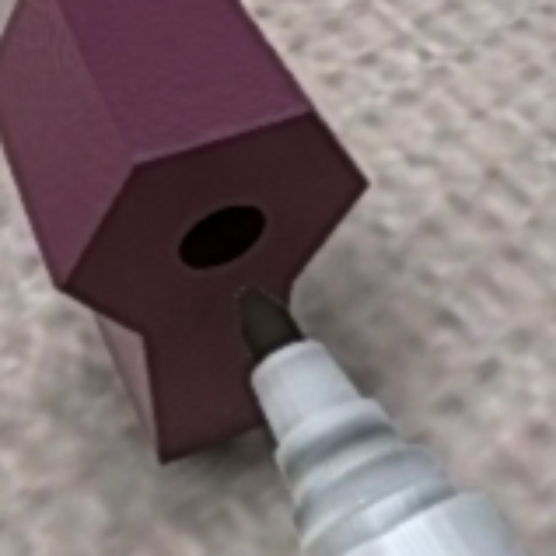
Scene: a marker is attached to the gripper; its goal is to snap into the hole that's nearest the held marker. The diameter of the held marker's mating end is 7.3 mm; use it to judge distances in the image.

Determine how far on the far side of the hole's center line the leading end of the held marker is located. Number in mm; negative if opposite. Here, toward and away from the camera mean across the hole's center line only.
2.4

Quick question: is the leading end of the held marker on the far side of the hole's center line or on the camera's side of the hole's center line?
far side

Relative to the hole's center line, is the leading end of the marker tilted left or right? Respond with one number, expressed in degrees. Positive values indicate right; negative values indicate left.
0
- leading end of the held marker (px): (246, 291)
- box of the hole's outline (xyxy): [178, 205, 265, 268]
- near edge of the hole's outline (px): (209, 214)
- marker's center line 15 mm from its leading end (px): (324, 428)
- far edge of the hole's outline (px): (234, 259)
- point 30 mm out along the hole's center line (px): (391, 522)
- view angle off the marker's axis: 61 degrees
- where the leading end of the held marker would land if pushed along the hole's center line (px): (224, 252)
